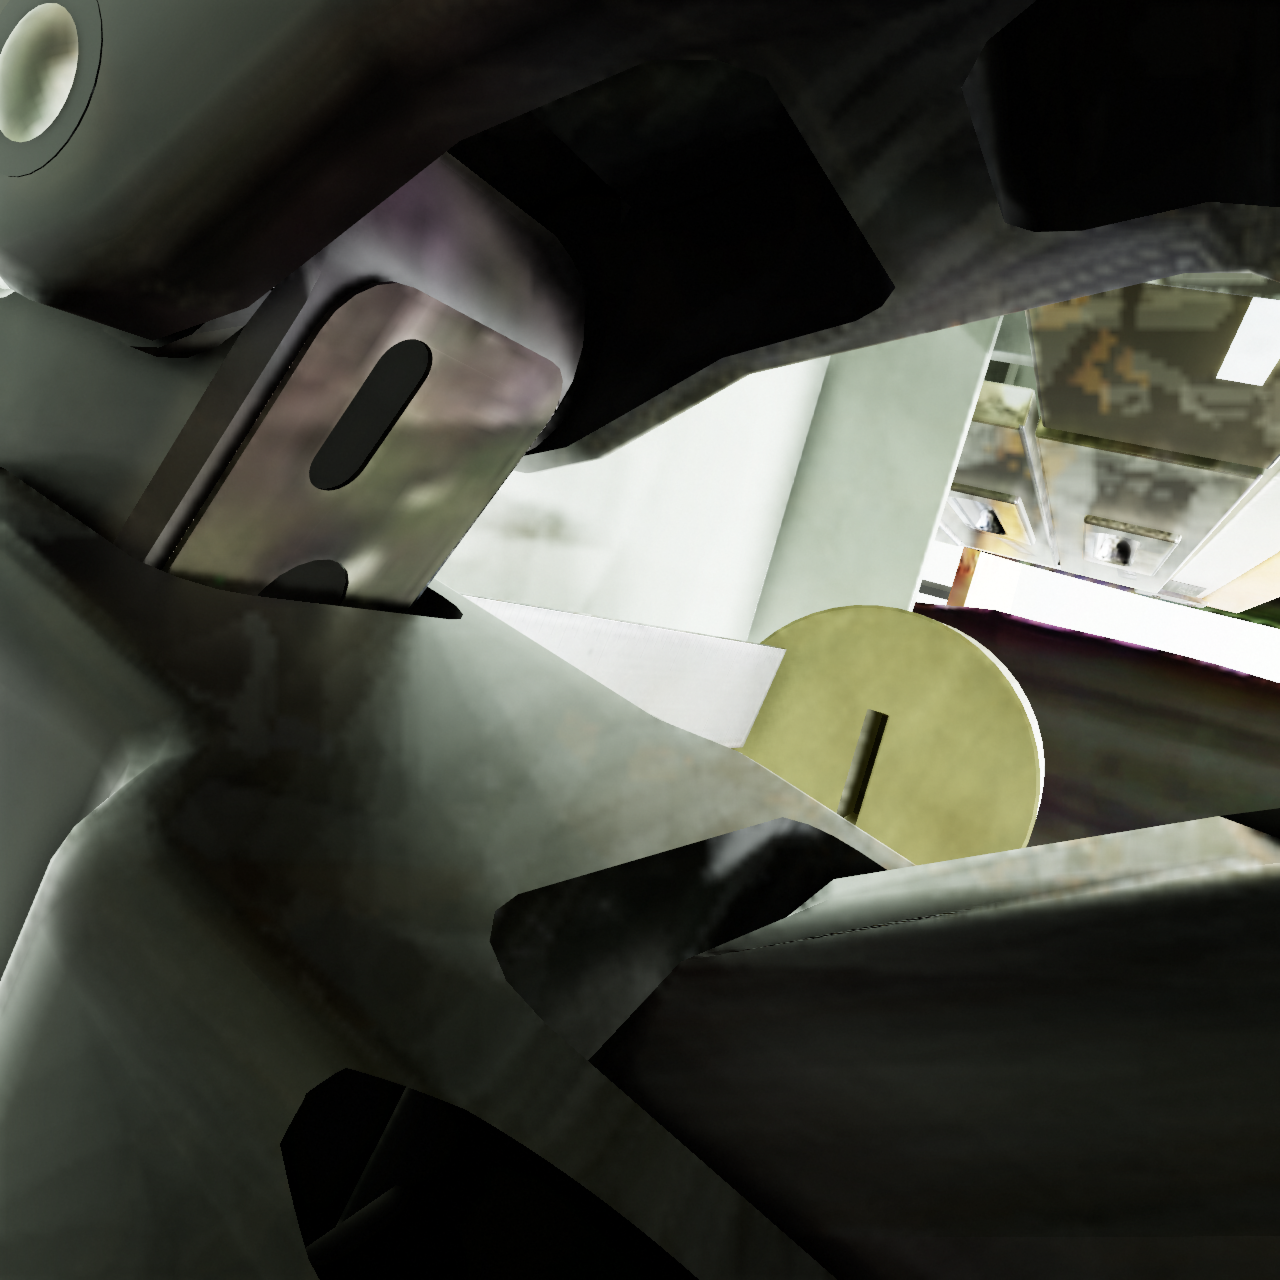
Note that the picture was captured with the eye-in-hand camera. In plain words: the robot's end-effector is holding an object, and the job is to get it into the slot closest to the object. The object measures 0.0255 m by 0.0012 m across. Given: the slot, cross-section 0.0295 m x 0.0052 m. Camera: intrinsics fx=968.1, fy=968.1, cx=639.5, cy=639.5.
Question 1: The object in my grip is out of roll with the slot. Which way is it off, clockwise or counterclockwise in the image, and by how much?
Clockwise, by 8°.
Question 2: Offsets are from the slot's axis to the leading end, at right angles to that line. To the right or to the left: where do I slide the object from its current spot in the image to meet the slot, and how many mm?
To the right, 20 mm
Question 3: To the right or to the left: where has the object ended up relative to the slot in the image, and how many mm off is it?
To the left, 20 mm
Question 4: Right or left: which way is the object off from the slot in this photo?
It's off to the left.
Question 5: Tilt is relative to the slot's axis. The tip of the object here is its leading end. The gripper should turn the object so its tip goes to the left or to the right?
So the tip goes to the left.
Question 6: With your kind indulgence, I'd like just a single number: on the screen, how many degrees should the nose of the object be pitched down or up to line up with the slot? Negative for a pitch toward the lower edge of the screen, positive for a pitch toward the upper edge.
+2°
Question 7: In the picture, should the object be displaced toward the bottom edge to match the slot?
Yes
